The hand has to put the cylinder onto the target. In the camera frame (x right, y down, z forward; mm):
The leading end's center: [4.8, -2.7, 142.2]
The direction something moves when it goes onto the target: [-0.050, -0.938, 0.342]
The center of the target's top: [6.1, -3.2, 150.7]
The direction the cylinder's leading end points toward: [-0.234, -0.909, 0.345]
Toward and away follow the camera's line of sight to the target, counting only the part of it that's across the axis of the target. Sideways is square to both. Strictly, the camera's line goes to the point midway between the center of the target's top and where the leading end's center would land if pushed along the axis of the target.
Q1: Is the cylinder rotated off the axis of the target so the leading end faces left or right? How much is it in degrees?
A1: 11° left
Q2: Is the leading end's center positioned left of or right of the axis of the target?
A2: Left
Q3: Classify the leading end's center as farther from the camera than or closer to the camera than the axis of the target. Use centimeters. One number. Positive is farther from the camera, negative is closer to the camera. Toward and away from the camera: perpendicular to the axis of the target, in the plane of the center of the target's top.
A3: -0.79
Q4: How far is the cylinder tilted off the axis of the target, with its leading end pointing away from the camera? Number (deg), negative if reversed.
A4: 0
